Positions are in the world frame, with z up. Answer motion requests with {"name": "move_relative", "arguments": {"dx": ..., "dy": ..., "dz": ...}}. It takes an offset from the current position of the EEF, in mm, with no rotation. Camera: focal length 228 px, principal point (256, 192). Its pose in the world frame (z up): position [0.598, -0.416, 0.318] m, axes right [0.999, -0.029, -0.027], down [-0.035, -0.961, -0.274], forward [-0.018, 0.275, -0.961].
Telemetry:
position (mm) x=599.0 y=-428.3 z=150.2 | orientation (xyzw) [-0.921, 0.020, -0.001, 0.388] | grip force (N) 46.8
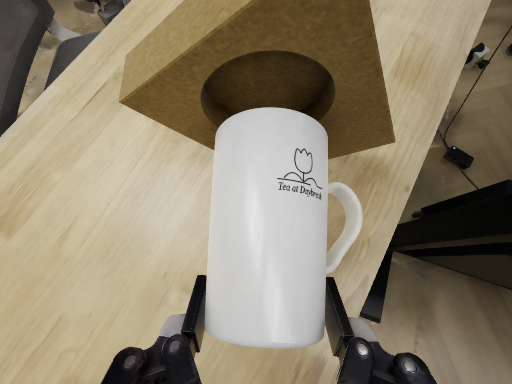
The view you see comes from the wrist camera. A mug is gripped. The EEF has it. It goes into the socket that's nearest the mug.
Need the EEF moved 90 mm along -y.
{"name": "move_relative", "arguments": {"dx": 0.0, "dy": -90.0, "dz": 0.0}}

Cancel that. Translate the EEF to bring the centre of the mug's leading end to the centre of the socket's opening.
{"name": "move_relative", "arguments": {"dx": -2.7, "dy": 14.2, "dz": 27.3}}
